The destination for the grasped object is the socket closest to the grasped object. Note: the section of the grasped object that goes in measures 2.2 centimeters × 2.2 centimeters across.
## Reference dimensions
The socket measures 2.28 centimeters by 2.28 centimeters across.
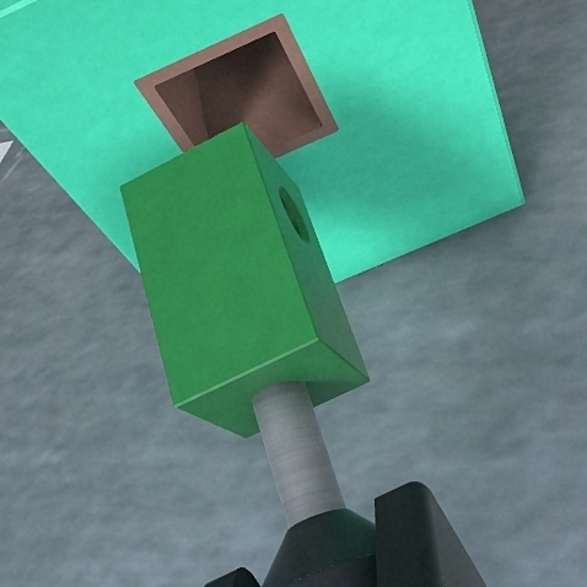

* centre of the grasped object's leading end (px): (213, 186)
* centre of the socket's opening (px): (242, 107)
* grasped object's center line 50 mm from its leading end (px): (303, 472)
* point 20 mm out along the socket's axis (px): (260, 180)
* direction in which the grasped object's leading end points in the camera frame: [-0.32, -0.83, 0.46]
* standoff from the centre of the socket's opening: 19.2 mm
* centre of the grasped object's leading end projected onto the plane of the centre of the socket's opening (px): (200, 114)
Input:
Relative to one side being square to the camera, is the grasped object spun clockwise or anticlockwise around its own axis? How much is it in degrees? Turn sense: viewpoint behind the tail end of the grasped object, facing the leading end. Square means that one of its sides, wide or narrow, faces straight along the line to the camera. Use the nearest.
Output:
anticlockwise, 18°
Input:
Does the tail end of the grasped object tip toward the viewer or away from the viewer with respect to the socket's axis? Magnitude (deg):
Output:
away, 12°
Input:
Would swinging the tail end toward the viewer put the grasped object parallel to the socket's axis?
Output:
yes
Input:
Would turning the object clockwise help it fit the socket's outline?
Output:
Yes.
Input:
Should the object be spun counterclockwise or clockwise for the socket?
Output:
Clockwise
